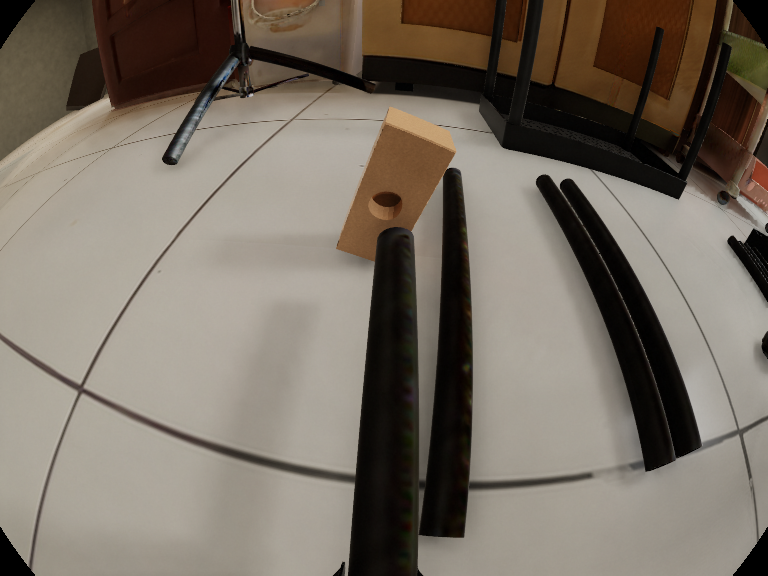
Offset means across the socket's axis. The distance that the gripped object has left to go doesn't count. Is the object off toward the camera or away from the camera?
away from the camera
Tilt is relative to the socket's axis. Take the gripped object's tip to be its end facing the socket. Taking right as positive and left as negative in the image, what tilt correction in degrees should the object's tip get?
2°
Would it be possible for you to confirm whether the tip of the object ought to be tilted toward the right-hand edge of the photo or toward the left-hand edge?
It ought to be tilted toward the right-hand edge.
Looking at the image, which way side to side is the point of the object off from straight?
Left
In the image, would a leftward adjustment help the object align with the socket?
Yes
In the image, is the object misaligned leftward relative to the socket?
No
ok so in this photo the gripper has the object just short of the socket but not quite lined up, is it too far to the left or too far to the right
too far to the right
